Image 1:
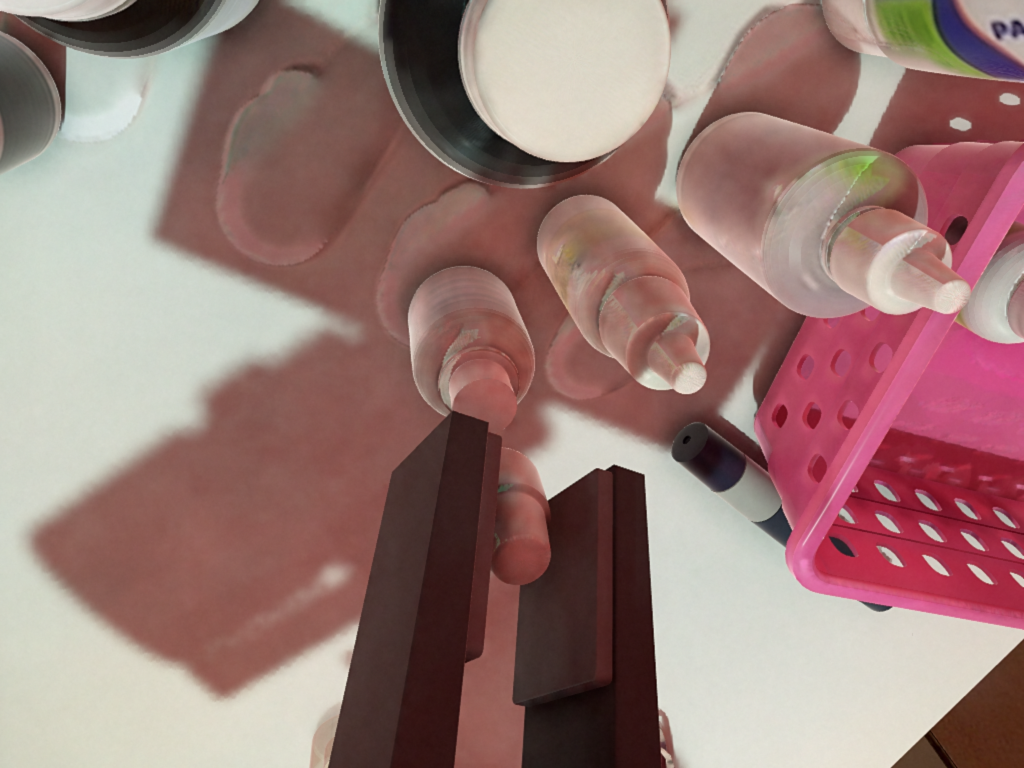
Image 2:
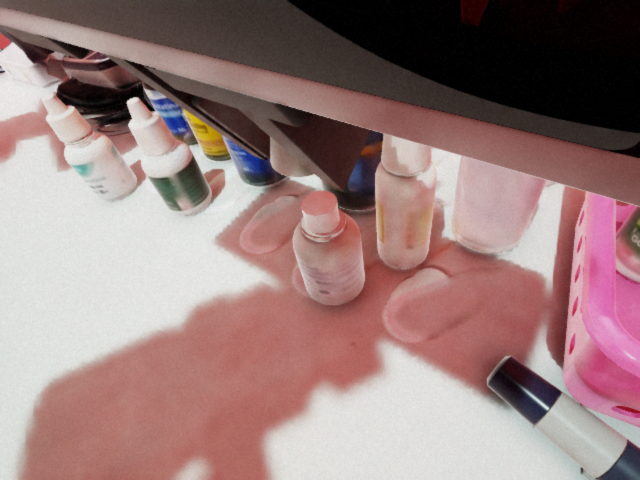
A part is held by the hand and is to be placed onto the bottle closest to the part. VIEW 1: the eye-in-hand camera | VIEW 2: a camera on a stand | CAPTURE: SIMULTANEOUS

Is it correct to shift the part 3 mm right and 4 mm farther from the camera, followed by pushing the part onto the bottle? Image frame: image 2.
No. Tilt the part's tail end 6.8° left and 2.9° closer to the camera, pivoting on its leading end. Then make that move, and guide it straight on.
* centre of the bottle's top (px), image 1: x=484, y=407
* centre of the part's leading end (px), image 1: x=491, y=491
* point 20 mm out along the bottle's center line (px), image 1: x=496, y=456
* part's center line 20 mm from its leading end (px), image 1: x=516, y=548
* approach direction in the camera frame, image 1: [-0.14, -0.45, 0.88]
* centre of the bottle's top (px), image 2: x=318, y=202
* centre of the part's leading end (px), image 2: x=300, y=160
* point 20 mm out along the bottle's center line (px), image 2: x=309, y=161
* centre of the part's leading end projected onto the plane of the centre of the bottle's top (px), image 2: x=312, y=212
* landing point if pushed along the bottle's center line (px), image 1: x=478, y=428
